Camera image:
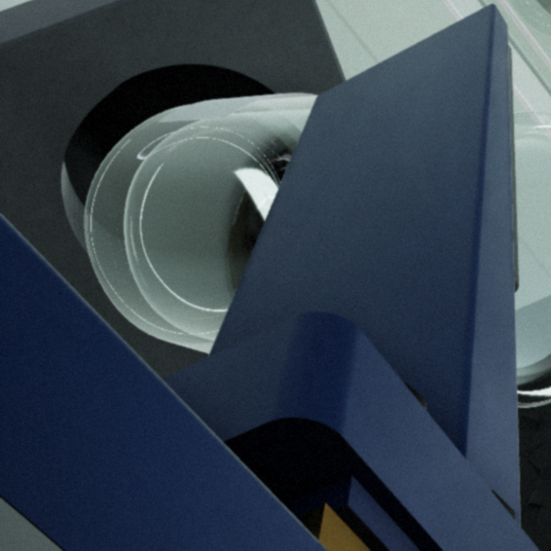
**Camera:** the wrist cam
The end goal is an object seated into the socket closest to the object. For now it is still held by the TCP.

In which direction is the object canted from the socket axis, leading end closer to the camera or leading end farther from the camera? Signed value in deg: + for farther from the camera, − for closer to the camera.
9

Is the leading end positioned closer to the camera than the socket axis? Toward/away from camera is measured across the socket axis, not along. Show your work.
Leading end at (201, 222), socket at (193, 185)
Gap along the axis ≈ 12.1 mm
Pushed straight in, it lands at (194, 201)
Its miss has a component of 15.8 px farther from the camera
Scale that way ≈ 4.91 px/mm
Offset = 15.8 / 4.91 = 3.2 mm
=> No
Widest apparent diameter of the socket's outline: 254 px
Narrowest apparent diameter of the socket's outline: 233 px
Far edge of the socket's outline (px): (228, 291)
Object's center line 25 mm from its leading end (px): (269, 229)
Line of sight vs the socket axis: 18°
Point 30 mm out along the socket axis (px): (211, 239)
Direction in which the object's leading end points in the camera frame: [-0.67, -0.02, 0.74]
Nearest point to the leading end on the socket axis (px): (200, 205)
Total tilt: 25°
